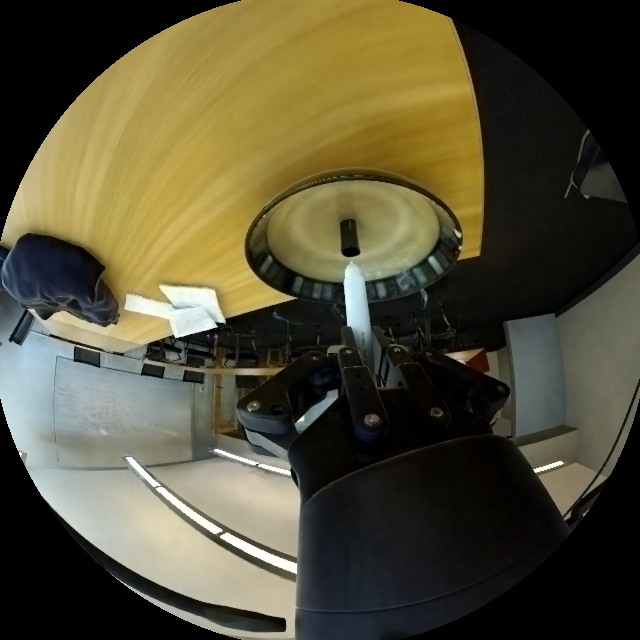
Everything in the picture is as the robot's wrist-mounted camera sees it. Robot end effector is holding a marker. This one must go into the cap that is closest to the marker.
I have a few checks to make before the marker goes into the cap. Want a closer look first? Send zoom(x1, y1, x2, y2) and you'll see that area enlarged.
zoom(290, 220, 390, 320)
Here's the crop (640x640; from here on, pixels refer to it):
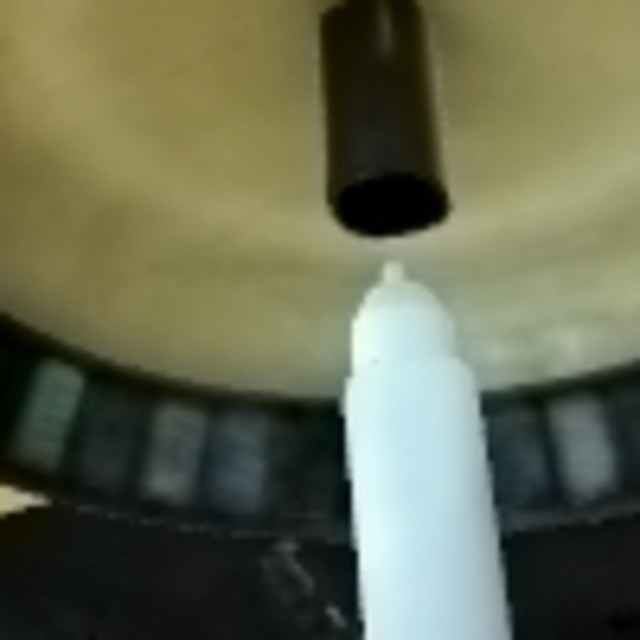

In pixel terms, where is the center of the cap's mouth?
(389, 204)

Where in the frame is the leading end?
(392, 267)

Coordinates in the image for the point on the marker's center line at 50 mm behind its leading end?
(427, 550)

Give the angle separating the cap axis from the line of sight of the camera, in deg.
56 deg

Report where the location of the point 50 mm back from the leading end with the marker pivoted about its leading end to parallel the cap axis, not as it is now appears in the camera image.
(413, 585)

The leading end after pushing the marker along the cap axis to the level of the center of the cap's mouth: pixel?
(389, 220)

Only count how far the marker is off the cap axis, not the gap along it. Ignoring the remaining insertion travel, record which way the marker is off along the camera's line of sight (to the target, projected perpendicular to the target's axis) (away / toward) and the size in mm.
Away, 4.2 mm

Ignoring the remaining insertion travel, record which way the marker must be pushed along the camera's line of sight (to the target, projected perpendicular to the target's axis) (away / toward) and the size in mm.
Toward, 4.2 mm

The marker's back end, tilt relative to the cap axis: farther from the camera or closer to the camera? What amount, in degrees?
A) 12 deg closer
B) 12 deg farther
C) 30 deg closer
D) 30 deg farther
A

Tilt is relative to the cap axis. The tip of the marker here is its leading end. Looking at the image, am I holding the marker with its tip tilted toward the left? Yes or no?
Yes

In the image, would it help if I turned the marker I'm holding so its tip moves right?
Yes

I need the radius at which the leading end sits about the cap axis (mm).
4.2 mm
